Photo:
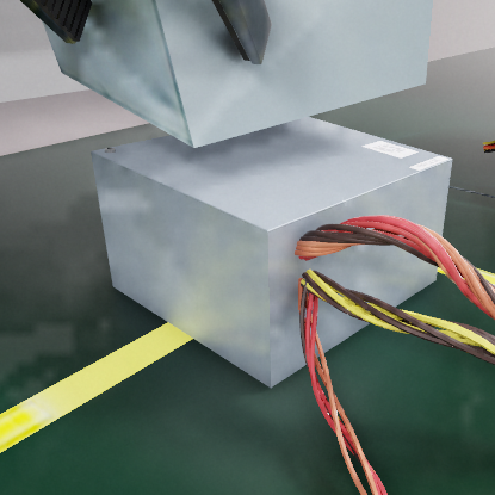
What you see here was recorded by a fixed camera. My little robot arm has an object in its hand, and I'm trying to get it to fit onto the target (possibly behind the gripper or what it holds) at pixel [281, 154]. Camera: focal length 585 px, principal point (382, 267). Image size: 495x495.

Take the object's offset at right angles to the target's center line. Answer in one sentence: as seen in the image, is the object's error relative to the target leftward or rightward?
Its error is leftward.
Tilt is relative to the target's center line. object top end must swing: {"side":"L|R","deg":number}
{"side":"R","deg":3}
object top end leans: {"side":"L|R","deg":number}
{"side":"L","deg":3}
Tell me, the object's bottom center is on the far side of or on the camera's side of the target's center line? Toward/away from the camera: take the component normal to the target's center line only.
far side
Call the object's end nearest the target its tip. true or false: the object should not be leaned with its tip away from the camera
true
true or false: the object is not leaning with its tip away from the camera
false
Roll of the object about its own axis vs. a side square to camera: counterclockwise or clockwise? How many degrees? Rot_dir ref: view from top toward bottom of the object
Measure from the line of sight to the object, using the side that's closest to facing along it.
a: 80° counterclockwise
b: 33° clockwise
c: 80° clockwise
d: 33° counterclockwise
d
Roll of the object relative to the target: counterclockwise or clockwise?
clockwise
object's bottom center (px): (245, 77)
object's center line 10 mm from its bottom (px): (244, 60)
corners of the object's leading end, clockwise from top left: (59, 71), (276, 34), (425, 83), (195, 150)
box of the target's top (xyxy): [89, 110, 453, 230]
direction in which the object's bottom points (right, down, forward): [-0.05, 0.82, 0.57]
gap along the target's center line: 35.8 mm
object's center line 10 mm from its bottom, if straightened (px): (245, 60)
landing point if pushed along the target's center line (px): (247, 137)
